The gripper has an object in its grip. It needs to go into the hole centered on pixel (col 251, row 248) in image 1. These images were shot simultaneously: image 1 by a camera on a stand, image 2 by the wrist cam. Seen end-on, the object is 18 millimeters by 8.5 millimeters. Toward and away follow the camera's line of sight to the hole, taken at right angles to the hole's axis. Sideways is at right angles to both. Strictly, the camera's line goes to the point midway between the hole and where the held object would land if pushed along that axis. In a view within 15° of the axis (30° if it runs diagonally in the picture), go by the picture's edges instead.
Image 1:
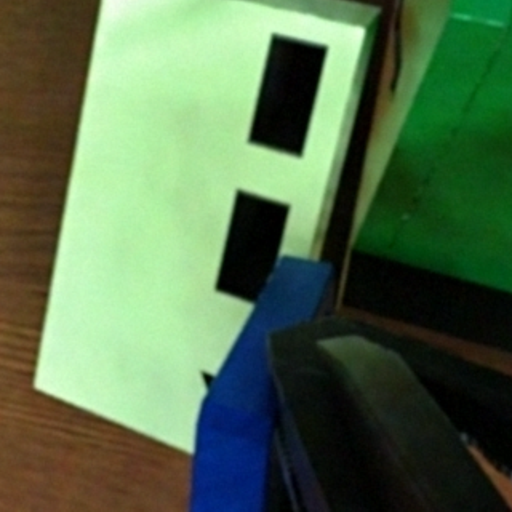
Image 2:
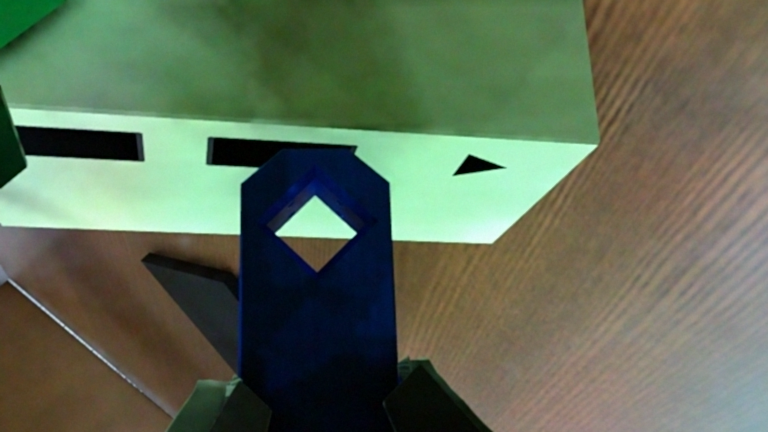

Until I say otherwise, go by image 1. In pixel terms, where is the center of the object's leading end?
(307, 299)
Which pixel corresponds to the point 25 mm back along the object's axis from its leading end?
(276, 373)
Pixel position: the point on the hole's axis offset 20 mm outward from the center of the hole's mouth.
(224, 294)
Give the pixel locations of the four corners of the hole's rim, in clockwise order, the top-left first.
(237, 192), (288, 208), (265, 304), (216, 287)
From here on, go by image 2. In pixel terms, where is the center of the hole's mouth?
(280, 155)
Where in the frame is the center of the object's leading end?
(314, 160)
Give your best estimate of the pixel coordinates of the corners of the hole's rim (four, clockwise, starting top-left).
(213, 137), (352, 146), (341, 171), (211, 164)
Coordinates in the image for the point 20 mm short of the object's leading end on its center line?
(317, 316)
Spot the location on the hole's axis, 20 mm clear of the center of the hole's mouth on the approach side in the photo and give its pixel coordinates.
(279, 294)
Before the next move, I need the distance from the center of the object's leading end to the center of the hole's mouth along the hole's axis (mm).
5
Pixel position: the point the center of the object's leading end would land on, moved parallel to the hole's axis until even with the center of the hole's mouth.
(314, 121)
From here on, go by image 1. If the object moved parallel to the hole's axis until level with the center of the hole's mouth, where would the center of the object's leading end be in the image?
(312, 286)
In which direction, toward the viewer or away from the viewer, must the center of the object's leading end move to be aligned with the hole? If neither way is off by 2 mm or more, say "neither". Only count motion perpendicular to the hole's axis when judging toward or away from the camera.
neither
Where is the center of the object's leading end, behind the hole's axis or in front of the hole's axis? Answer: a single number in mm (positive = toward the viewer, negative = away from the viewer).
-1
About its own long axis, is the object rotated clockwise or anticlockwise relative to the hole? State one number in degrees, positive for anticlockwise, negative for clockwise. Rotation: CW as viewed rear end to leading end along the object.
8
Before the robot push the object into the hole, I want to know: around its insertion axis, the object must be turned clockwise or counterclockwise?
Clockwise
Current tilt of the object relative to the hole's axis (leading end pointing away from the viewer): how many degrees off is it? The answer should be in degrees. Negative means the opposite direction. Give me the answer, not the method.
-1
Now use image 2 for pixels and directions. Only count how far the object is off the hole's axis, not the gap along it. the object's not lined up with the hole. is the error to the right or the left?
to the right
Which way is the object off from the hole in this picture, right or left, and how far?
Right, 5 mm
